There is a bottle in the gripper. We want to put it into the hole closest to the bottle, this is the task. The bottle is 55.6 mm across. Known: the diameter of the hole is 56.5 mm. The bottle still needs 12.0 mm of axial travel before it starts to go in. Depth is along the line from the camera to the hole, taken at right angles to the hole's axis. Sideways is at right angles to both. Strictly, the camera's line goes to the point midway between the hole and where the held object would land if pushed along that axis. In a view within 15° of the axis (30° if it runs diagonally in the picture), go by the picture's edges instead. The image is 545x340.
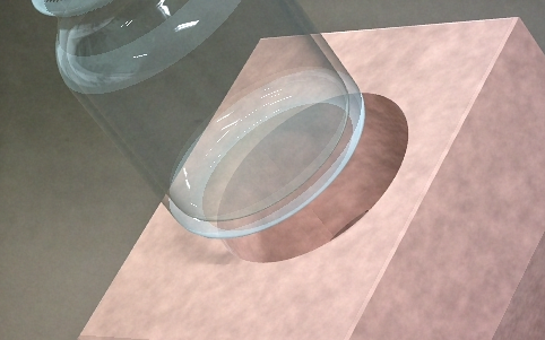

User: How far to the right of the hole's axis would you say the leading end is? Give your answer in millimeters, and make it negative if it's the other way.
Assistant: -5.1

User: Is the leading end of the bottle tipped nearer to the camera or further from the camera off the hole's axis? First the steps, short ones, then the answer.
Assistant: If it were straight, the bottle would be seen about 57° from end-on
It's seen about 60° from end-on
Its tail end leans 60 - 57 = 3° further from the camera, so its leading end points nearer to the camera
Final answer: Nearer

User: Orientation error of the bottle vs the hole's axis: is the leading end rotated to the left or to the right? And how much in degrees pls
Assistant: 1° left

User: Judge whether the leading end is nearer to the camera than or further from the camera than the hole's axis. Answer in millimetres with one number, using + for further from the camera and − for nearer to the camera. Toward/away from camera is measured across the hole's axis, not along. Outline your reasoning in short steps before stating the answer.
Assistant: Leading end at (276, 165), hole at (310, 175)
Gap along the axis ≈ 12.0 mm
Pushed straight in, it lands at (301, 196)
Its miss has a component of 10.9 px nearer to the camera
Scale that way ≈ 2.21 px/mm
Offset = 10.9 / 2.21 = 4.9 mm
Final answer: -4.9
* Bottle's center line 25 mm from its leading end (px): (222, 94)
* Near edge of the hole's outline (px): (352, 225)
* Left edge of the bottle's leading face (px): (194, 228)
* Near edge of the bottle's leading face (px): (310, 208)
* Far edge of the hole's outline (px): (273, 129)
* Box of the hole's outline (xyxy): [217, 93, 408, 262]
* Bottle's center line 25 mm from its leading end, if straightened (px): (221, 97)
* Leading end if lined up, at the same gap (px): (285, 144)
